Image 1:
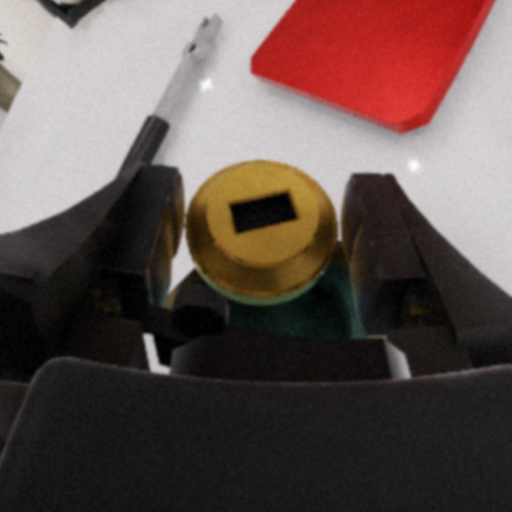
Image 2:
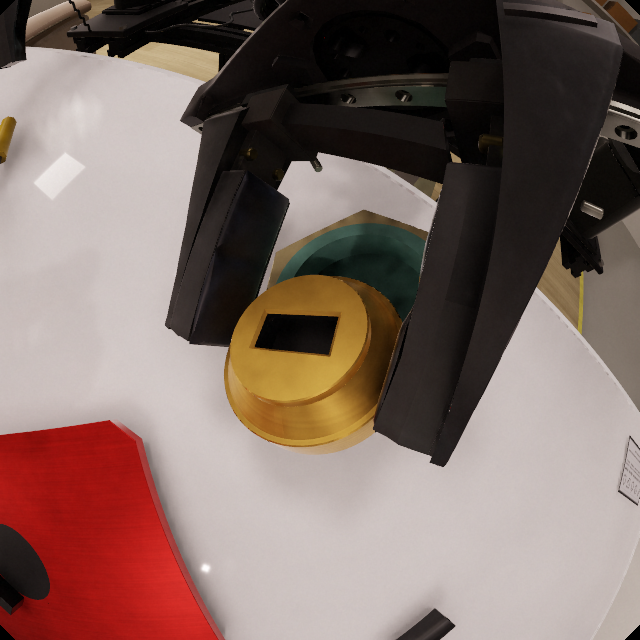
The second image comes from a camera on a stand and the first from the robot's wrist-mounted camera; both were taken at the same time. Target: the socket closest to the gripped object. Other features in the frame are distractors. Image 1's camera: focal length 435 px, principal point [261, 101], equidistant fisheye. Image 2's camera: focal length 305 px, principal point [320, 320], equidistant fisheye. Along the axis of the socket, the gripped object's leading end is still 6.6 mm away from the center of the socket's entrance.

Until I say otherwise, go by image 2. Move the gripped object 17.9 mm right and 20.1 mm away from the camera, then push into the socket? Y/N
No. Tilt the gripped object's back end 8° toward the camera, pivoting on its leading end. Then make that move, and guide it straight in.
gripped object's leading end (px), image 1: [260, 236]
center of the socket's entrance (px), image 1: [272, 328]
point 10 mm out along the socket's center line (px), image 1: [270, 317]
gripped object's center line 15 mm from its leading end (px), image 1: [262, 214]
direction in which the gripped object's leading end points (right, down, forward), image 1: [-0.04, 0.65, 0.76]
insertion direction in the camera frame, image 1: [0.06, 0.72, 0.69]
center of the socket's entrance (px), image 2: [358, 290]
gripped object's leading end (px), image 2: [319, 367]
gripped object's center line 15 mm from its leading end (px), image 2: [297, 335]
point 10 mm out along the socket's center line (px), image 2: [353, 270]
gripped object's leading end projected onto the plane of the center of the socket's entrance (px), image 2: [325, 375]
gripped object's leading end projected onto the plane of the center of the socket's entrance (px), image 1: [262, 245]
